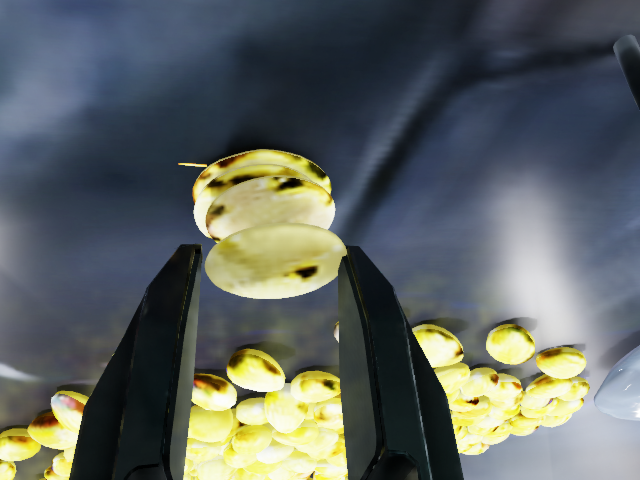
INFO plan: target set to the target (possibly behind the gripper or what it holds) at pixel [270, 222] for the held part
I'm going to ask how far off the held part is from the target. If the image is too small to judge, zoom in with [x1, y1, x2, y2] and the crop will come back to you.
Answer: [140, 110, 420, 390]
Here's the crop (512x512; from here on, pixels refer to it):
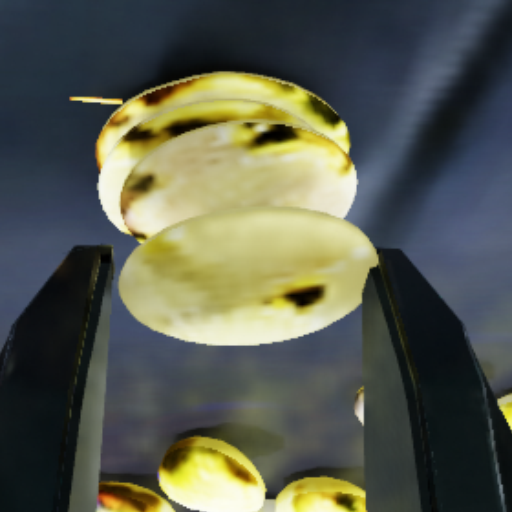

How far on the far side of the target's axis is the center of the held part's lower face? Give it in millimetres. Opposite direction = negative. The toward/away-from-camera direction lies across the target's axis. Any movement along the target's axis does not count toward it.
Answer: -7

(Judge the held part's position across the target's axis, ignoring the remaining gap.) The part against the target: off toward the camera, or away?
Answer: toward the camera

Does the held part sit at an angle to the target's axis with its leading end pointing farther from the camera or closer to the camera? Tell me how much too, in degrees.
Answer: Closer, 1 degree

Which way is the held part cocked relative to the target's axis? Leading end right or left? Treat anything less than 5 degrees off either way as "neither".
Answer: neither
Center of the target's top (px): (239, 205)
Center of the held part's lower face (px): (249, 268)
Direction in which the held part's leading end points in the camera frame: [-0.13, -0.85, 0.51]

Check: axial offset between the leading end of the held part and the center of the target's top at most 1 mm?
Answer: No
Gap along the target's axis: 15 mm
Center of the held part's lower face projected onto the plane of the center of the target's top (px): (238, 175)
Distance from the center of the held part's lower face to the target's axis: 7 mm
